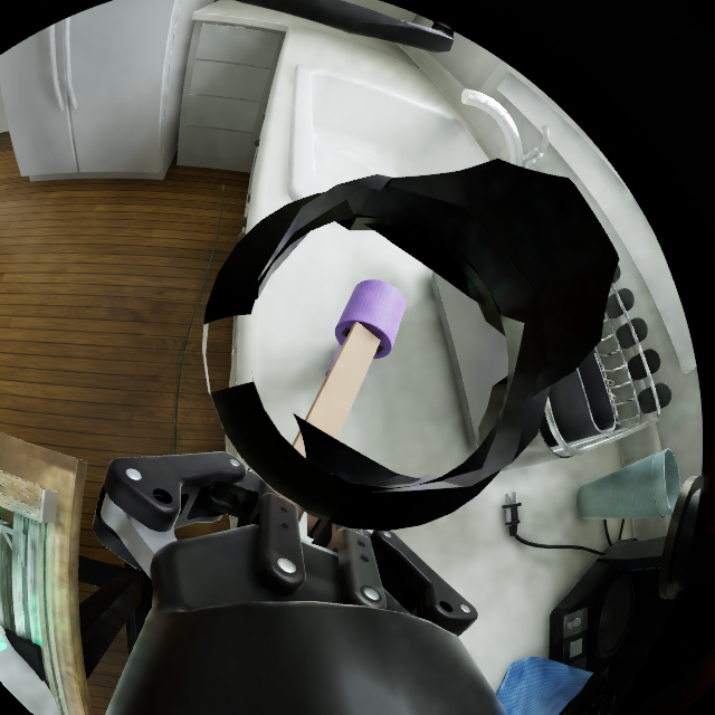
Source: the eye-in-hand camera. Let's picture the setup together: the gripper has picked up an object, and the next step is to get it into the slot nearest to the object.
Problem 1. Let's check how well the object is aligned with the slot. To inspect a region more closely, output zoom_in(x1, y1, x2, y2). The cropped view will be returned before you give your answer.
zoom_in(280, 290, 450, 460)
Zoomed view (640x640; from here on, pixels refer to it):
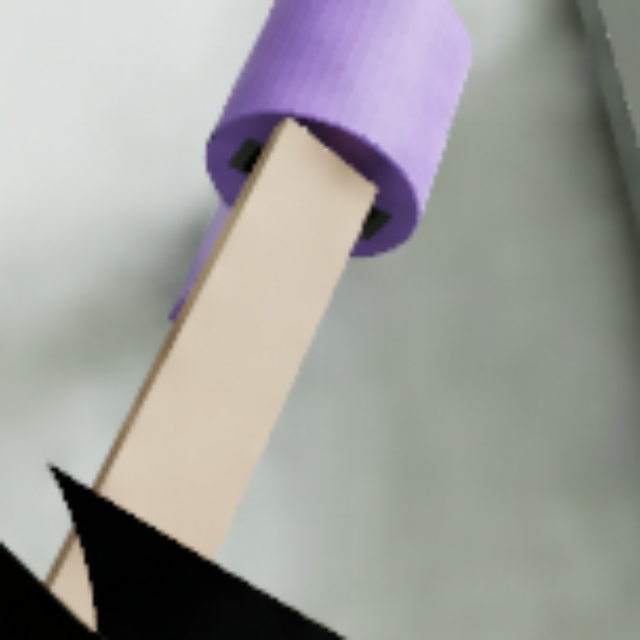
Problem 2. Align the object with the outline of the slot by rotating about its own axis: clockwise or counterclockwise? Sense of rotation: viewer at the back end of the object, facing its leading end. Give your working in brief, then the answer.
Across its leading end, its midline runs from (281, 121) to (370, 193)
Matched to the slot, that would run from (276, 126) to (377, 189)
So it's rolled about 12° clockwise
So: counterclockwise
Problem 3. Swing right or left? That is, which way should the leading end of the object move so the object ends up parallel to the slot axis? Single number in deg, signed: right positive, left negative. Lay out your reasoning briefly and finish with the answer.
Leading end at (326, 158)
50 mm back along its center line: (220, 382)
If it were straight, that would be at (235, 388)
The difference has a component of 16.8 px left
At about 6.15 px/mm, that's 16.8 / 6.15 = 2.7 mm
Its back end leans asin(2.7 / 50) = 3° that way, so its leading end points right
So: -3
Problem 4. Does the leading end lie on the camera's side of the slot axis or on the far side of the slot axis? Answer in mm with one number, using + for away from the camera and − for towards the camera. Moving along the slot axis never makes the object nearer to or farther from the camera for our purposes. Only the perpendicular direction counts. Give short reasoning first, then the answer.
Leading end at (326, 158), slot at (309, 190)
Gap along the axis ≈ 1.9 mm
Pushed straight in, it lands at (329, 150)
Its miss has a component of 44.2 px towards the camera
Scale that way ≈ 3.1 px/mm
Offset = 44.2 / 3.1 = 14.3 mm
So: -14.3
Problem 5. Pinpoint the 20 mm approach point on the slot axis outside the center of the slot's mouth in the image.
(277, 272)
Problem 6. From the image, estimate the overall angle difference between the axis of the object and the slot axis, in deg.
3
